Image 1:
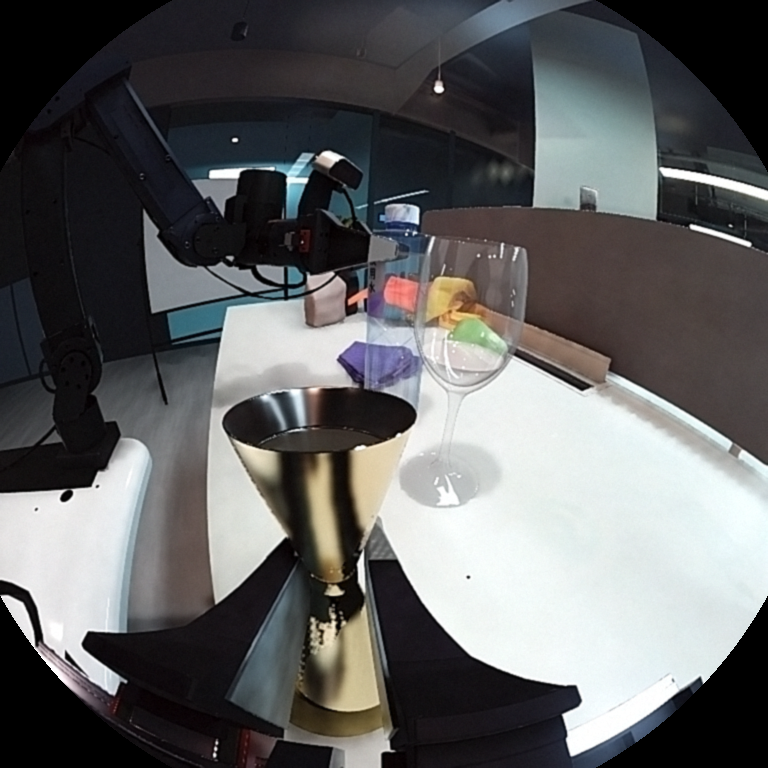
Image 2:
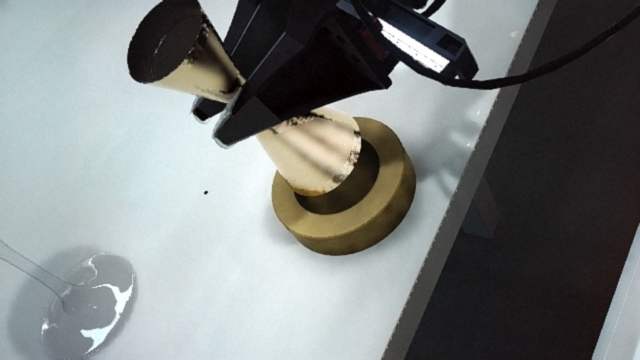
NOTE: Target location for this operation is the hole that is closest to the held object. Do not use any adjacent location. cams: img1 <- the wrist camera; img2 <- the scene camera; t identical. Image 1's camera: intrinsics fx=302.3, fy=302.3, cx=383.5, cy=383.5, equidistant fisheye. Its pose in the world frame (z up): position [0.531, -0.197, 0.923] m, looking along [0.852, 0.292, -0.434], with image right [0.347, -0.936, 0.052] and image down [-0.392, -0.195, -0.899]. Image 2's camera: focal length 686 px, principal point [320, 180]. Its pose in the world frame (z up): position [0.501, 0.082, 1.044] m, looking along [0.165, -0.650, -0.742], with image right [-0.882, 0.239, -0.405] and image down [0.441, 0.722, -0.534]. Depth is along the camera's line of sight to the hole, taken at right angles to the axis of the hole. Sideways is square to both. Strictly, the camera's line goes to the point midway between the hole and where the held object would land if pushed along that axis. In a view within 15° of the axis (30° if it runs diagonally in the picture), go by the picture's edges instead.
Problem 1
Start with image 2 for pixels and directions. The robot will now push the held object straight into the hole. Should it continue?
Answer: No. Swing the held object's rear end 12 degrees right and 4 degrees farther from the camera, pivoting on its bottom. Move the held object 6.4 mm closer to the camera. Then slide it straight in.
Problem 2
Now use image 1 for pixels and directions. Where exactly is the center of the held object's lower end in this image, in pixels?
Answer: [347, 662]
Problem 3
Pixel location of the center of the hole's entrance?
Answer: [336, 664]
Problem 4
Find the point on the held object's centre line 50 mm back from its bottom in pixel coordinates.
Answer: [338, 608]
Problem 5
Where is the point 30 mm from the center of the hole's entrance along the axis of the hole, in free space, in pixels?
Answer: [330, 652]
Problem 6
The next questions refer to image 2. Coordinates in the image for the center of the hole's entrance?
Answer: [335, 174]
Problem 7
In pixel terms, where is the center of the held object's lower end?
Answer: [320, 152]
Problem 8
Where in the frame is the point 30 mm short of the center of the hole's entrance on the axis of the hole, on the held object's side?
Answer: [313, 144]
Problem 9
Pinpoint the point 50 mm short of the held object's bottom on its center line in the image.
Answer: [266, 113]
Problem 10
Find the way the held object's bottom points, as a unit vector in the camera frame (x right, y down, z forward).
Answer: [0.54, 0.36, 0.76]
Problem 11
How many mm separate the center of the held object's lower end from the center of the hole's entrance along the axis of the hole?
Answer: 15.4 mm
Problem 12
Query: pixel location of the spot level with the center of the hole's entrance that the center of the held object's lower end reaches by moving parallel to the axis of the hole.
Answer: [331, 167]
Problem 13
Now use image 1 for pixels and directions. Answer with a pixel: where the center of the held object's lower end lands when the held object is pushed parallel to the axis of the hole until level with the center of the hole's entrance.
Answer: [348, 667]
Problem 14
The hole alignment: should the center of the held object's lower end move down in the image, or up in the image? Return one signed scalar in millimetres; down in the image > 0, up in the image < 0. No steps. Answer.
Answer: -1.2
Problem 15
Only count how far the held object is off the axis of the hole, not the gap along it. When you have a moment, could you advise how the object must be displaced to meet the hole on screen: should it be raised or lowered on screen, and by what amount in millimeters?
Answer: Raised, 1.2 mm
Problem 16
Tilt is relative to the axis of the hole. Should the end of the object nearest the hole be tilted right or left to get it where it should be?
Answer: left
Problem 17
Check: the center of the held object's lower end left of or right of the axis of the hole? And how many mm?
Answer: Right, 6.3 mm
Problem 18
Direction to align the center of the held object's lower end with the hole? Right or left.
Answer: Left
